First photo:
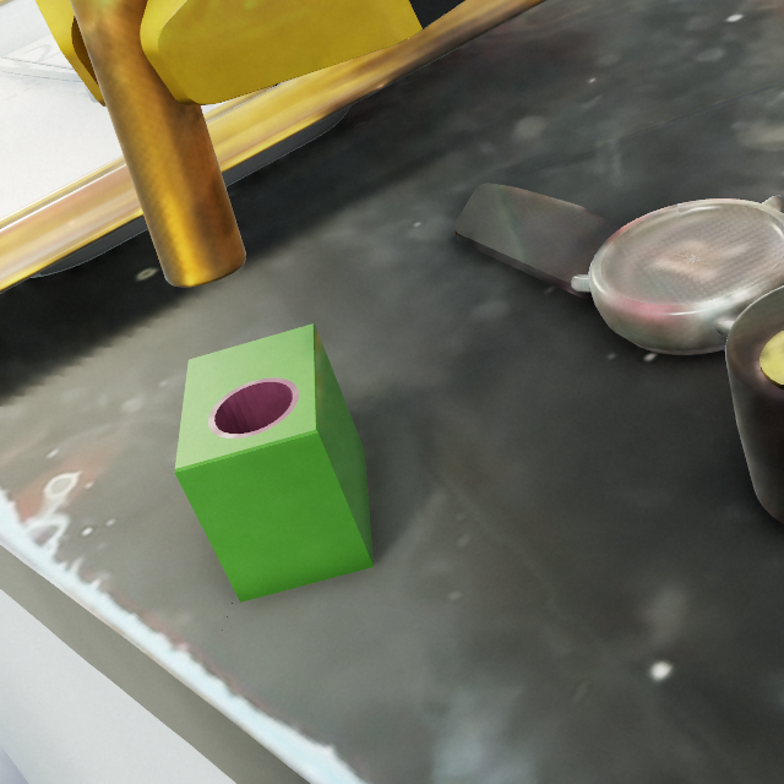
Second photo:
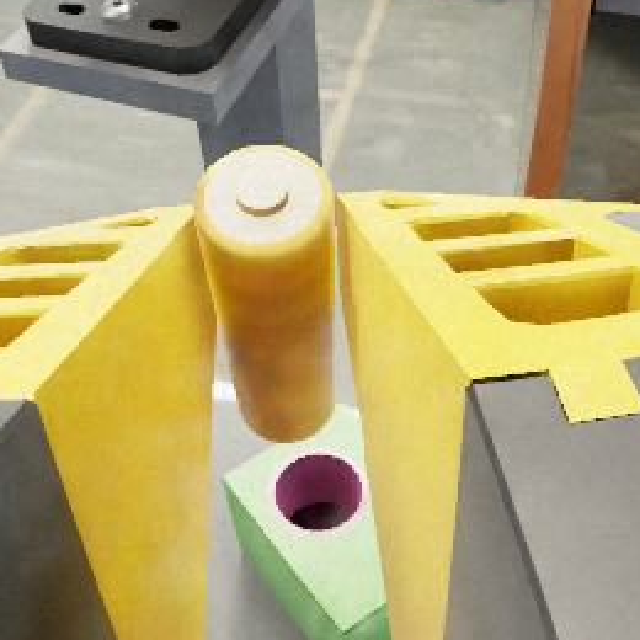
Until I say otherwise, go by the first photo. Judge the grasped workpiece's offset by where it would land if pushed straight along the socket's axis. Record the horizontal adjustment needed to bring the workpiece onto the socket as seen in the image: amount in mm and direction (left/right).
2.3 mm left
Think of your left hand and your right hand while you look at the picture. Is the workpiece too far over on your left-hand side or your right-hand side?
It's too far over on the right-hand side.
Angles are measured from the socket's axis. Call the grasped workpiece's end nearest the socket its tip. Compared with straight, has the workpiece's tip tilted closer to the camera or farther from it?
Closer to the camera.
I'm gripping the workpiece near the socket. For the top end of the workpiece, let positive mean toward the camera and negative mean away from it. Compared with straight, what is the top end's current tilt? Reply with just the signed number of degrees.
-5
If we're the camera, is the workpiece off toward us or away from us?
toward us
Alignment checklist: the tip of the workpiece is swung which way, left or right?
left
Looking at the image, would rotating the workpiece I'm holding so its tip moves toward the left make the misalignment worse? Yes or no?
Yes
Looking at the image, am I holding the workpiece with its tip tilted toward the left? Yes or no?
Yes
